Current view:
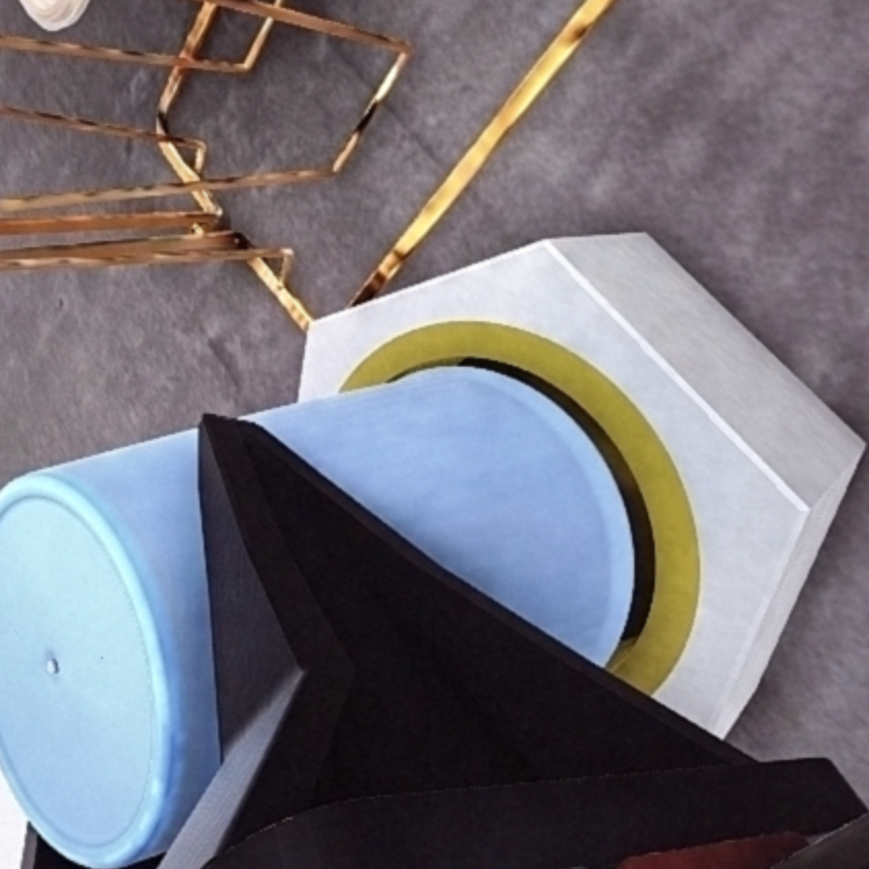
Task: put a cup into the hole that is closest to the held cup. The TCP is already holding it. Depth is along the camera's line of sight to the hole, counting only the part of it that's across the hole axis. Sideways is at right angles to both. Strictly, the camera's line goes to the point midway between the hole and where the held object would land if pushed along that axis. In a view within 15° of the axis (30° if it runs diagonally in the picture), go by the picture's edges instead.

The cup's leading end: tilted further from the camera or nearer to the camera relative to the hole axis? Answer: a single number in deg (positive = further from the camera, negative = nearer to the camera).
+4
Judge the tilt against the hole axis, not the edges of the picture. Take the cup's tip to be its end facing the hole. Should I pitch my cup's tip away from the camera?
No.
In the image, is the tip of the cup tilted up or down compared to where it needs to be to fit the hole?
down
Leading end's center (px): [456, 541]
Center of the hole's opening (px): [471, 532]
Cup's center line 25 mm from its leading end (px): [393, 560]
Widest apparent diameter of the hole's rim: 368 px
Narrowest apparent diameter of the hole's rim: 292 px
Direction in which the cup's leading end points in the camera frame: [0.71, -0.07, 0.71]
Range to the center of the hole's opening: 20.2 cm
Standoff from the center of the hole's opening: 7.8 mm
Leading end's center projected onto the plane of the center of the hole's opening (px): [473, 532]
